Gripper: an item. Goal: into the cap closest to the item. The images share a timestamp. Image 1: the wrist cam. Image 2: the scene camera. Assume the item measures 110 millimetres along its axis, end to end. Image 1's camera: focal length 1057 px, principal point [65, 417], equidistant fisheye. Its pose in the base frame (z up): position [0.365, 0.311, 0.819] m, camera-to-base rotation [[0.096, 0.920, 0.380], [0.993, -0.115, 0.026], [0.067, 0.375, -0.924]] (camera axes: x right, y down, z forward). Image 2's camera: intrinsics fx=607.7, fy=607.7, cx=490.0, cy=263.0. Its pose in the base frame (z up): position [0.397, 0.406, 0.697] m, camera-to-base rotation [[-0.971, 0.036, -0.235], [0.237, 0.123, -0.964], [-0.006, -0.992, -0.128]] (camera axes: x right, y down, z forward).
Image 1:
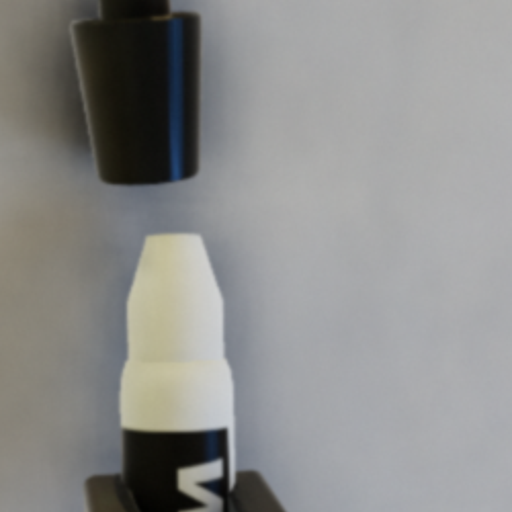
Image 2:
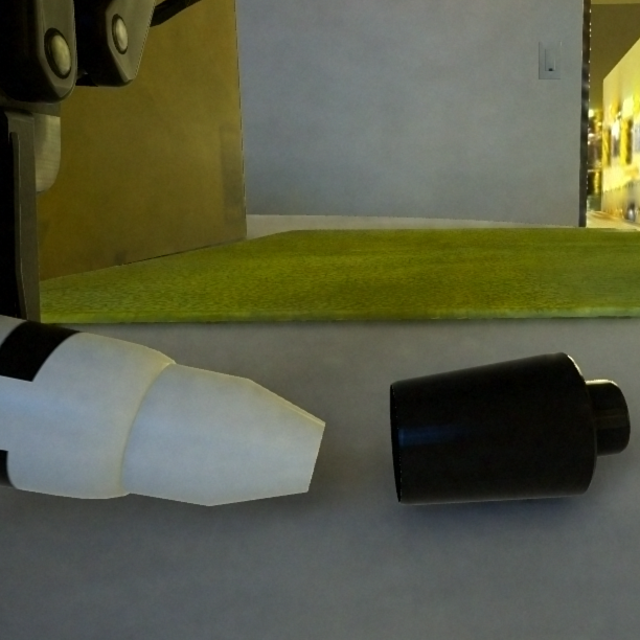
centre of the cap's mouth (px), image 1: [148, 173]
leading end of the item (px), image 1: [173, 235]
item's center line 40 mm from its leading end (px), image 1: [177, 498]
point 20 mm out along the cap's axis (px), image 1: [158, 300]
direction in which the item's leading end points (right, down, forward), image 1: [-0.02, -0.99, -0.11]
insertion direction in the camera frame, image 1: [-0.10, -0.91, -0.39]
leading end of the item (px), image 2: [316, 456]
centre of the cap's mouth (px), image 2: [397, 441]
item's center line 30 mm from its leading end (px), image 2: [44, 405]
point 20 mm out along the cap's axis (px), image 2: [229, 461]
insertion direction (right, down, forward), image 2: [0.97, -0.05, 0.23]
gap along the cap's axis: 9.8 mm
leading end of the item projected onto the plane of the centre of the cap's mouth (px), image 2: [399, 446]
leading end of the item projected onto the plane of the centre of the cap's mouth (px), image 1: [168, 172]

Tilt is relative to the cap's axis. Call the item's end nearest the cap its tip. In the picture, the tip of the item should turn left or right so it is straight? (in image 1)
left

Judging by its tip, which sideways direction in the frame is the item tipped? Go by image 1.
Right

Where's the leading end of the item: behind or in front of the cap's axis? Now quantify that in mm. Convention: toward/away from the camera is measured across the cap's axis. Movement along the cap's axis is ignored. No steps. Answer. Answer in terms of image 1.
in front, 0.2 mm

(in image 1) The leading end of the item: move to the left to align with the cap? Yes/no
yes

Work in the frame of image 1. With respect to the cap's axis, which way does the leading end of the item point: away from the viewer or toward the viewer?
away

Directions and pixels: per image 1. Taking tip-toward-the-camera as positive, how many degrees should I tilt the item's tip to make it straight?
17.2 degrees
